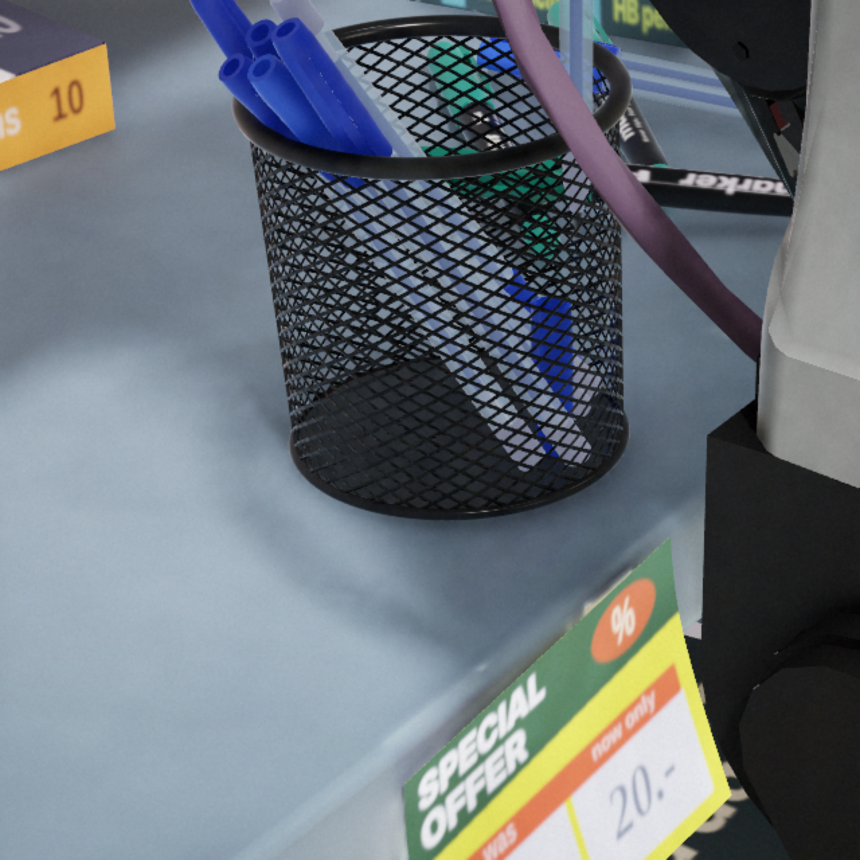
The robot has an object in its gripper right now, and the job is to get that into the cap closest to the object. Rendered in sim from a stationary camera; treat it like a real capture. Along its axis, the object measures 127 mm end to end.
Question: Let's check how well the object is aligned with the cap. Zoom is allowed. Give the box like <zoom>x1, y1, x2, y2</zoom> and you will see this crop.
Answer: <zoom>480, 170, 720, 410</zoom>
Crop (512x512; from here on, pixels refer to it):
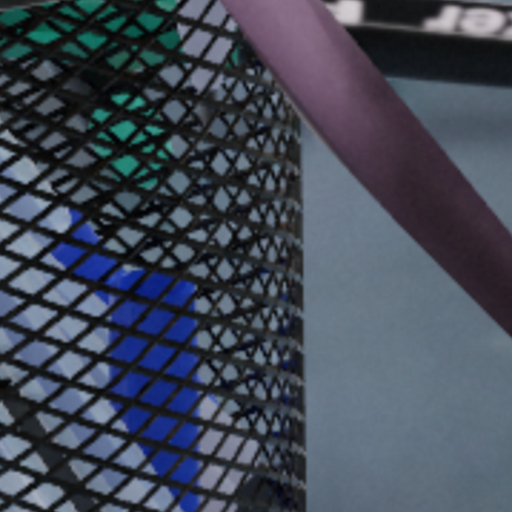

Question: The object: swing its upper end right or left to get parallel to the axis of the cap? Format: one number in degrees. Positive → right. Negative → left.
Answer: -1

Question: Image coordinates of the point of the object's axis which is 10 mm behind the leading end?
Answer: (206, 50)

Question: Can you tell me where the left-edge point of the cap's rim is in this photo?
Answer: (117, 285)

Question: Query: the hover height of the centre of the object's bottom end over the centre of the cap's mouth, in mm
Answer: 16.3

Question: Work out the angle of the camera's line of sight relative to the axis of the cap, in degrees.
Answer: 64

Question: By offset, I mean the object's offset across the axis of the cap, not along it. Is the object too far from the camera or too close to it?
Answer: Too far from the camera, by 3.9 mm.

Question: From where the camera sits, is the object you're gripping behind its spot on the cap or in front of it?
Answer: Behind

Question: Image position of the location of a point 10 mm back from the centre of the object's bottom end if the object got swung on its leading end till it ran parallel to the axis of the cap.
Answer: (204, 48)

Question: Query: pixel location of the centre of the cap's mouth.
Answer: (152, 284)

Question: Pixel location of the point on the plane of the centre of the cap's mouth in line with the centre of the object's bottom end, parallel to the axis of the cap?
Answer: (210, 267)
